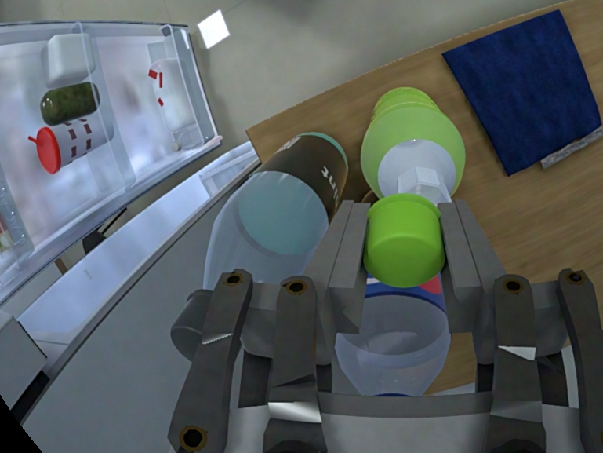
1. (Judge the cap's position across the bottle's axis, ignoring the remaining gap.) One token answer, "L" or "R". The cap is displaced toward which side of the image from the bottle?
L
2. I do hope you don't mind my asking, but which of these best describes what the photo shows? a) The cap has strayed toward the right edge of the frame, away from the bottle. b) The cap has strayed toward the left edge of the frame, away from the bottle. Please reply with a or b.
b
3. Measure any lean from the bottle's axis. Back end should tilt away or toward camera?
toward
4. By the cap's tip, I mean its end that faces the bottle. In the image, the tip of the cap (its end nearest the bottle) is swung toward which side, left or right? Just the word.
right
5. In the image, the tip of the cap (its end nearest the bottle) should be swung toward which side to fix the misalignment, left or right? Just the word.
left
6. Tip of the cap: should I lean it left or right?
Left.
